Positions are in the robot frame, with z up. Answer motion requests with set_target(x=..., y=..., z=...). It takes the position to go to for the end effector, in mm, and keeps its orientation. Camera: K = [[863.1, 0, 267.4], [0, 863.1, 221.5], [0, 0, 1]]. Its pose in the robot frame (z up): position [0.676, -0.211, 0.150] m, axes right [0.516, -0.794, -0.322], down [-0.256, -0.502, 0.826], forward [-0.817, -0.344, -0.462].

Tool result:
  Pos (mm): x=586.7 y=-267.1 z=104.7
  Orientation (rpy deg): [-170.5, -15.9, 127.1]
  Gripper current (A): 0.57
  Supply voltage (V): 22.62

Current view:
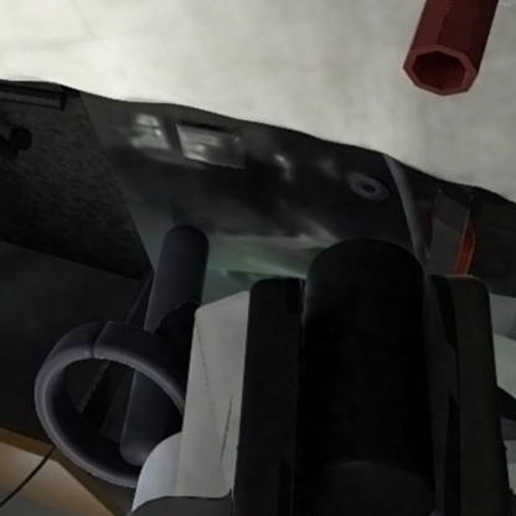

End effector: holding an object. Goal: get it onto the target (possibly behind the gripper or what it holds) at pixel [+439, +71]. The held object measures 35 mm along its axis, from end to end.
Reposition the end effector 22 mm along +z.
set_target(x=586.7, y=-267.1, z=126.7)
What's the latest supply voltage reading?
22.62 V
